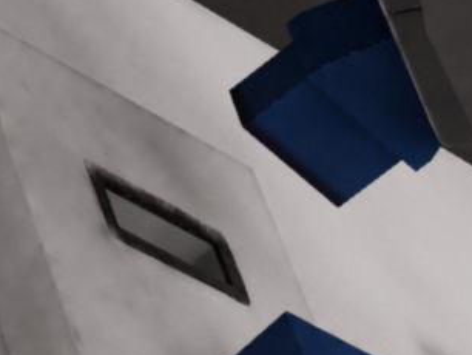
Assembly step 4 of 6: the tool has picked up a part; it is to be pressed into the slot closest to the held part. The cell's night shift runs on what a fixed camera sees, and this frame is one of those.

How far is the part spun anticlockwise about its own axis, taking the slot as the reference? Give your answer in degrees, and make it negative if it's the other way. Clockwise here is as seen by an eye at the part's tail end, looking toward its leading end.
-5

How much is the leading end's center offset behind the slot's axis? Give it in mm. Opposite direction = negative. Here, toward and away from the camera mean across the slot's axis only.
+1.4

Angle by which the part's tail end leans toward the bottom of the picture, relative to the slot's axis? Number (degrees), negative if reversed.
+5

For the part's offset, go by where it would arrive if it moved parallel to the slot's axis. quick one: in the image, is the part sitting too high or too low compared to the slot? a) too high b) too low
b

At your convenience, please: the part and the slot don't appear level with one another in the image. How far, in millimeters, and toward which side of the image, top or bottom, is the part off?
Toward the bottom, 1.6 mm

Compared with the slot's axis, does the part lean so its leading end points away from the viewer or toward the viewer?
Toward

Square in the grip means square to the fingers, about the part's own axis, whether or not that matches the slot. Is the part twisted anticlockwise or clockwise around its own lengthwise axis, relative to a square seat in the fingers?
Clockwise

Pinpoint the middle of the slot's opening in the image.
(168,234)

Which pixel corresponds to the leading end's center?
(283,149)

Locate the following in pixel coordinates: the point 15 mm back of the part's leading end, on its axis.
(387,71)

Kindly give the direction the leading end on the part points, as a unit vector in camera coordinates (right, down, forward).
[-0.76, 0.59, 0.29]

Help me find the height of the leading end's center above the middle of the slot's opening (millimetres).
16.8 mm

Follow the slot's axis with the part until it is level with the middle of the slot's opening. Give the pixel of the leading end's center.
(181,241)

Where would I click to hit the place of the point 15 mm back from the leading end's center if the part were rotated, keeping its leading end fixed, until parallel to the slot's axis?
(377,65)

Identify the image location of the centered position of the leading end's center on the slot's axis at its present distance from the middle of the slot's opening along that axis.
(271,141)
